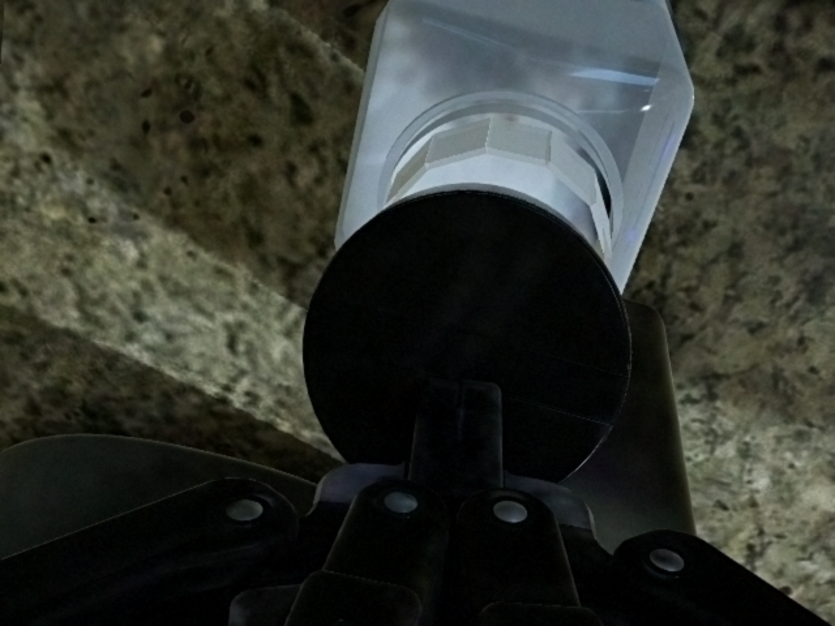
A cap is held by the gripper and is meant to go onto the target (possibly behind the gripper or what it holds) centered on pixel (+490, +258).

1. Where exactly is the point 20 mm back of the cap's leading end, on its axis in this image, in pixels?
(464, 356)
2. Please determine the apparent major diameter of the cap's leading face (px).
295 px
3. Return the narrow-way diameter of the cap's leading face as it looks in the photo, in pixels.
288 px
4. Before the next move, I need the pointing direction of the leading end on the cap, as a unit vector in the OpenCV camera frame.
[0.08, -0.19, 0.98]
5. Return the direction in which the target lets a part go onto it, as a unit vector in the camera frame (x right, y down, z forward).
[0.13, -0.51, 0.85]
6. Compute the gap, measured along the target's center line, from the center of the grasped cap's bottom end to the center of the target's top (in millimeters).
26.3 mm
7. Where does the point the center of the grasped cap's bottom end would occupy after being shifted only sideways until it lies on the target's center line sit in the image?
(480, 324)
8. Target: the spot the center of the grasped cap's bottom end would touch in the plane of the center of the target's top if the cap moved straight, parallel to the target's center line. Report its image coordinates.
(479, 265)
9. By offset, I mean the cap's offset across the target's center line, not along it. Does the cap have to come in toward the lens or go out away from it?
in
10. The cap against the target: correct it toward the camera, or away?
toward the camera
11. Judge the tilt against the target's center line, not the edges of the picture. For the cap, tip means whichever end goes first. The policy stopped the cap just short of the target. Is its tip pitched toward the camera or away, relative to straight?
Its tip is pitched away from the camera.
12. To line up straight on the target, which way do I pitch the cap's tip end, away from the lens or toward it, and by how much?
Toward the lens, 20°
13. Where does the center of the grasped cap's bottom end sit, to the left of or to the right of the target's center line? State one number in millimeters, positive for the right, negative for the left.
-2.2
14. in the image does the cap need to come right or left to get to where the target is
right
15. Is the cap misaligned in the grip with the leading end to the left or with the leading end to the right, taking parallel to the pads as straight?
right
